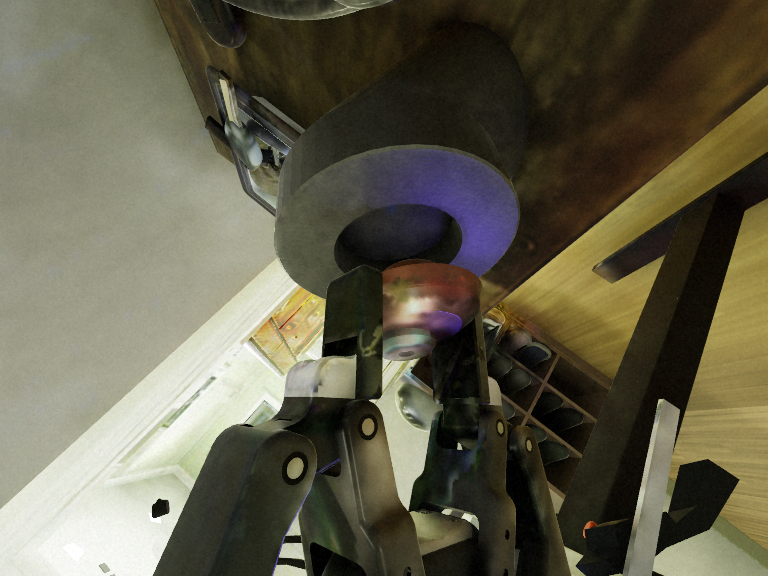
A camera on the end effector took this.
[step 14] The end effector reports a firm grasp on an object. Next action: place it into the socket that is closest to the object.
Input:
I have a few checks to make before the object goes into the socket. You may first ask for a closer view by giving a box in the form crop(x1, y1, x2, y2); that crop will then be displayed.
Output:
crop(260, 130, 550, 420)
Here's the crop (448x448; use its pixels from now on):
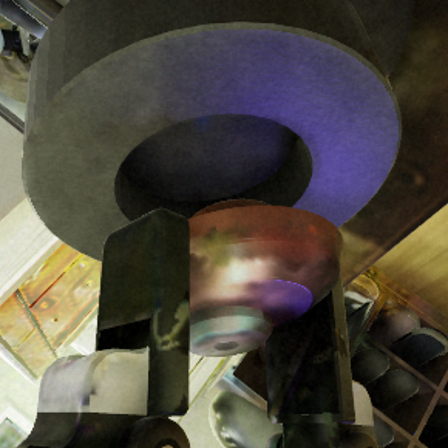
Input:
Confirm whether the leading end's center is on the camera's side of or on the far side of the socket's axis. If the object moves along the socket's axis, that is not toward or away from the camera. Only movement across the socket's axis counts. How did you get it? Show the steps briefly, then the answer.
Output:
Leading end at [232, 225], socket at [213, 187]
Gap along the axis ≈ 14.6 mm
Pushed straight in, it lands at [224, 178]
Its miss has a component of 6.6 px towards the camera
Scale that way ≈ 2.35 px/mm
Offset = 6.6 / 2.35 = 2.8 mm
So: camera's side
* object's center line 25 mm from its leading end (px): [247, 320]
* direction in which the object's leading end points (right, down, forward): [-0.09, -0.85, 0.52]
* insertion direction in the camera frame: [-0.11, -0.84, 0.52]
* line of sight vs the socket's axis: 53°
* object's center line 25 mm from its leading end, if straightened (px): [250, 319]
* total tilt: 1°
